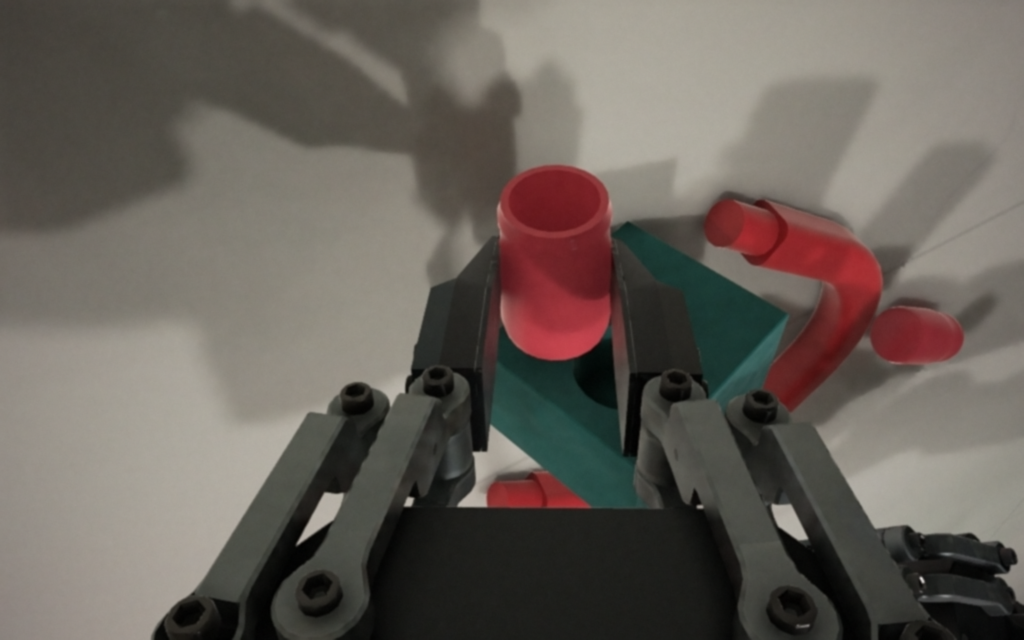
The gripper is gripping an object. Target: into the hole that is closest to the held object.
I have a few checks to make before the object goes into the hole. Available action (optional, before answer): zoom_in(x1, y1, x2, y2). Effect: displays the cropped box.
zoom_in(370, 110, 790, 530)
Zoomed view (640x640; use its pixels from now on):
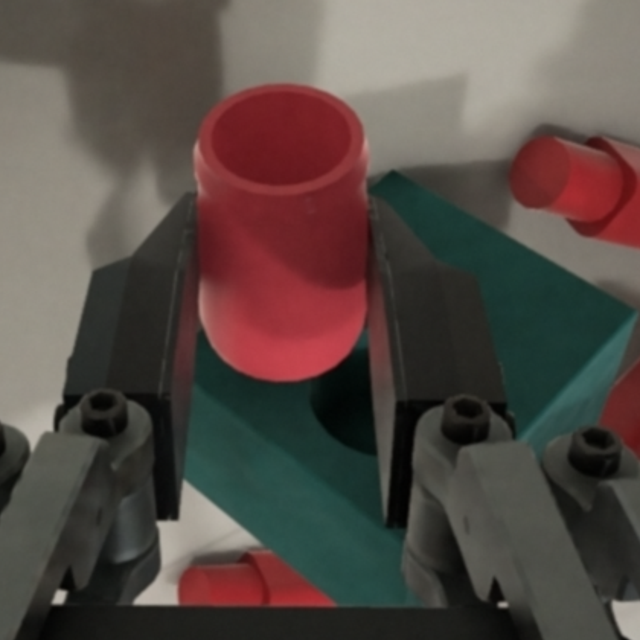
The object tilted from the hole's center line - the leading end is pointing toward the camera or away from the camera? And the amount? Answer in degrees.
toward, 1°
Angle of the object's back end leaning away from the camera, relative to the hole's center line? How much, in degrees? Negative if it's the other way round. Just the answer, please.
1
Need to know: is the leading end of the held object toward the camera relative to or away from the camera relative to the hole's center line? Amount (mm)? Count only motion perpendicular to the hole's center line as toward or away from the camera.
away, 0.3 mm
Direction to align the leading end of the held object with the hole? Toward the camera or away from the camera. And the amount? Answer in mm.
toward, 0.3 mm
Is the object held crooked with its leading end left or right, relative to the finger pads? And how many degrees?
right, 1°
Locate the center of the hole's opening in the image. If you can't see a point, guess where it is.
[388, 389]
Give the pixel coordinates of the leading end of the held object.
[283, 324]
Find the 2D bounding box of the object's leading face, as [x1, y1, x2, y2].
[206, 268, 360, 386]
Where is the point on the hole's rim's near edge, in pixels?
[387, 458]
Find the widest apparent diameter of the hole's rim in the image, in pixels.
163 px
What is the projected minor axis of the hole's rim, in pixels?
130 px
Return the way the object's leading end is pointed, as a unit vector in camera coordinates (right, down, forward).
[0.05, 0.64, 0.77]
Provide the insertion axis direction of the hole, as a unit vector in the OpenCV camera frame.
[0.05, 0.63, 0.78]
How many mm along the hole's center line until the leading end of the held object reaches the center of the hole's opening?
16.7 mm
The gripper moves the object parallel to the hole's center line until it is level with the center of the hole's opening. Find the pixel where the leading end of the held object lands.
[283, 382]
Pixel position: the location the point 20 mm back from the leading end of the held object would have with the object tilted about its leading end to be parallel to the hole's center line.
[282, 244]
